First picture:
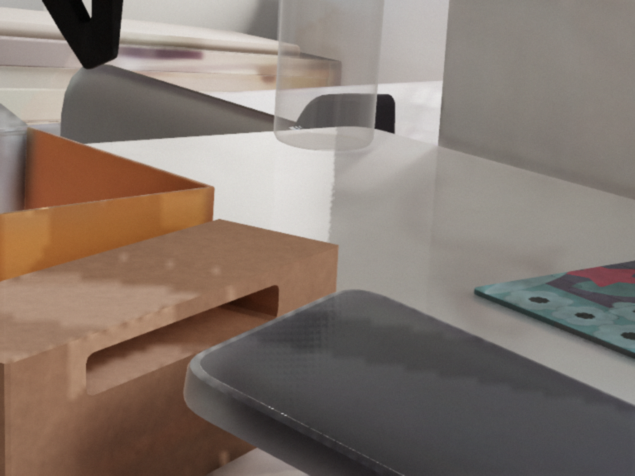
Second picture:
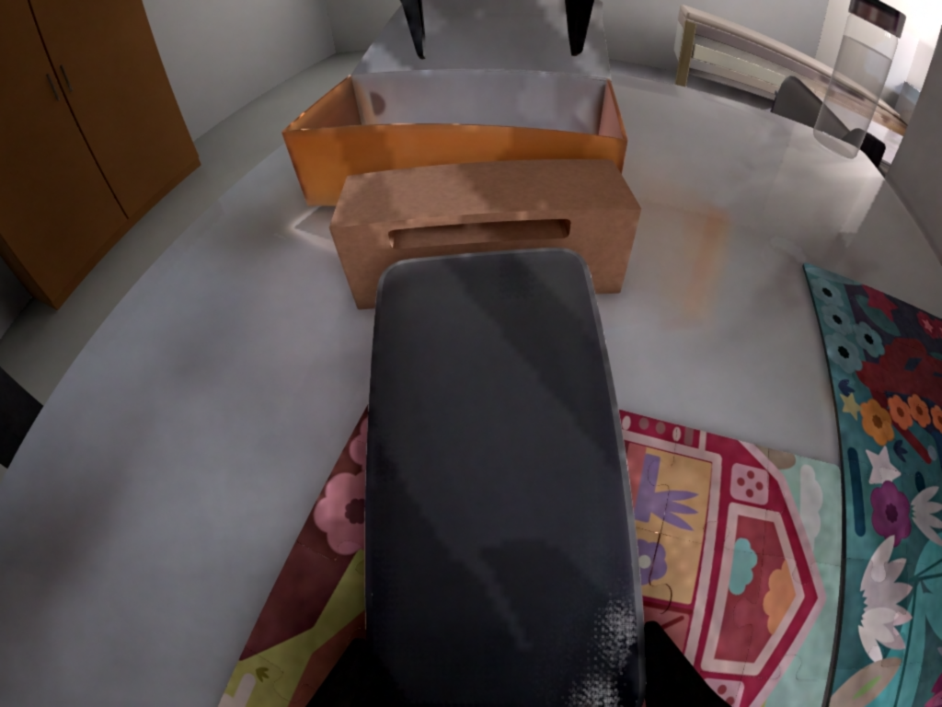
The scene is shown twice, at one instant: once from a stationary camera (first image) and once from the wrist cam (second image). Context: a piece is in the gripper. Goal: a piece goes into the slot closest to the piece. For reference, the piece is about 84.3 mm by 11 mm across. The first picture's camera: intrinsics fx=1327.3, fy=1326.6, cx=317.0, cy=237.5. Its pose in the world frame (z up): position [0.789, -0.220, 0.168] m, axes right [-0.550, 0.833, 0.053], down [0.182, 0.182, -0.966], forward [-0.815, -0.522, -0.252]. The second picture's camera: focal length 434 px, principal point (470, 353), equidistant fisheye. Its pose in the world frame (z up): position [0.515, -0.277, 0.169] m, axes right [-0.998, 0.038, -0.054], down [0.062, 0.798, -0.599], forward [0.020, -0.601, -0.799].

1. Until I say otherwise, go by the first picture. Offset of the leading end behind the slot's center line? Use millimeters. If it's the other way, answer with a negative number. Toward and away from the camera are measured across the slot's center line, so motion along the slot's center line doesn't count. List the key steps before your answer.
The first picture: leading end at (267, 334), slot at (191, 335)
The second picture: leading end at (481, 258), slot at (480, 232)
Let g be the gap along the axis, d the offset away from the first picture's camera, and s the offset downward in the first picture
s ≈ -5.8 mm
In the first picture it looks 19.4 mm out along the axis: 0.81 g + 0.58 d + 0.01 s = 19.4
In the second picture it looks -0.2 mm across the axis (right is positive): 0.91 d - 0.42 s = -0.2
Solving: g = 26.1 mm, d = -2.9 mm
Answer: -2.9
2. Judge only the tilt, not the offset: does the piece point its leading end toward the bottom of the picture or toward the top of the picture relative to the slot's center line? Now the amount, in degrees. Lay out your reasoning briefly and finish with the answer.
Leading end at (267, 334)
50 mm back along its center line: (425, 410)
If it were straight, that would be at (431, 379)
The difference has a component of 32.0 px toward the bottom of the picture
At about 4.03 px/mm, that's 32.0 / 4.03 = 7.9 mm
Its rear end leans asin(7.9 / 50) = 9° that way, so its leading end points toward the top of the picture
Answer: 9° up
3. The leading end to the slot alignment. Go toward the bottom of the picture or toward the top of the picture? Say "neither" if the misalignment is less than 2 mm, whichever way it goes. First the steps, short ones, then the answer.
Leading end at (267, 334), slot at (191, 335)
Gap along the axis ≈ 26.1 mm
Pushed straight in, it lands at (190, 314)
Its miss has a component of 20.7 px toward the top of the picture
Scale that way ≈ 3.6 px/mm
Offset = 20.7 / 3.6 = 5.8 mm
Answer: down
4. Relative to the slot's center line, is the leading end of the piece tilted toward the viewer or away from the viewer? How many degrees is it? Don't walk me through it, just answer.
4° toward
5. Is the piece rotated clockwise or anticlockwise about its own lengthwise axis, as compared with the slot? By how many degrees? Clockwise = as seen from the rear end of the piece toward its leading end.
2° anticlockwise
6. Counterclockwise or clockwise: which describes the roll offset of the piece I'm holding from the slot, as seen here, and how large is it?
Counterclockwise, 2°.
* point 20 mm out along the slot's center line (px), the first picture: (248, 351)
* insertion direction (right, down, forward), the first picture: [-0.83, -0.18, 0.52]
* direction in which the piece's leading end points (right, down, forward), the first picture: [-0.81, -0.34, 0.48]
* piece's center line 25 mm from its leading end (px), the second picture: (485, 309)
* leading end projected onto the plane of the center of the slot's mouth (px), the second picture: (478, 221)
